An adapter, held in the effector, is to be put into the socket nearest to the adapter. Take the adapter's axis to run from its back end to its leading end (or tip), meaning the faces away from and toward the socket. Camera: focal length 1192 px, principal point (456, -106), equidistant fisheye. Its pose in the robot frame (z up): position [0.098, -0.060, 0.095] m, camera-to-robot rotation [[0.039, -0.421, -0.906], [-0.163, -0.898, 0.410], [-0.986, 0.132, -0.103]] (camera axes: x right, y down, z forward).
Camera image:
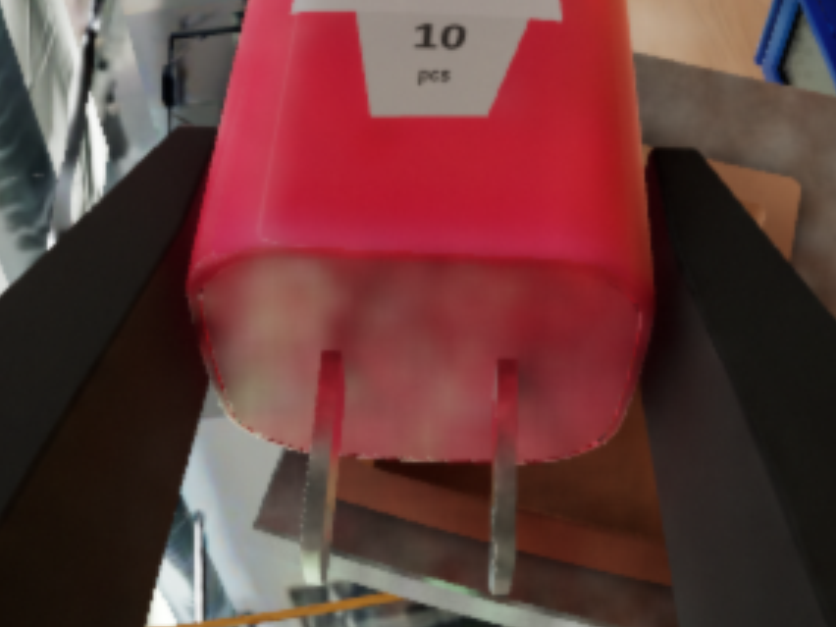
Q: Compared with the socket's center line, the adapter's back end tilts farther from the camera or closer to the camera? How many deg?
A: farther, 11°
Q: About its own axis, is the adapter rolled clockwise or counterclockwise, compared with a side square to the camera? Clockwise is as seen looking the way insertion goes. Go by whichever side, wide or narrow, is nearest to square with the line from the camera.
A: clockwise
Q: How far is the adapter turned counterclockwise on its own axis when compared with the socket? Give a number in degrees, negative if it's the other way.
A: 15
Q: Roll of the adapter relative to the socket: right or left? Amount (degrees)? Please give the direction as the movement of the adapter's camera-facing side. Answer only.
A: right, 15°
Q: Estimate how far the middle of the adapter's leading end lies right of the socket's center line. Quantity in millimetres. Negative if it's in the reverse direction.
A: -14
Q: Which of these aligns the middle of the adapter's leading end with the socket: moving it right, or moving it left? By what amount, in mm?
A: right, 14 mm
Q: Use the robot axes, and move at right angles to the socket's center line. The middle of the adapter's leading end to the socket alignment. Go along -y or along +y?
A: -y
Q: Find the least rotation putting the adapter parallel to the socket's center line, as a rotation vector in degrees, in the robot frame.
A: [1, -3, -10]
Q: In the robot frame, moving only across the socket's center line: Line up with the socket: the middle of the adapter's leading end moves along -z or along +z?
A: -z
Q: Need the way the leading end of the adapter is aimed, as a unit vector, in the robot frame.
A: [-0.90, -0.44, 0.05]
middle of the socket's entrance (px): (575, 332)
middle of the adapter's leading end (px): (431, 284)
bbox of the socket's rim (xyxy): [357, 135, 766, 549]
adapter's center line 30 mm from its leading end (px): (431, 71)
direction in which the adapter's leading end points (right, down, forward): [-0.01, 0.78, 0.62]
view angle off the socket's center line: 20°
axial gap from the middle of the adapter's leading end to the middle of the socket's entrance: 10 mm
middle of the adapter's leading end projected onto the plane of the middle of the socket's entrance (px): (434, 320)
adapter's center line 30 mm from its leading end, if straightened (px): (421, 131)
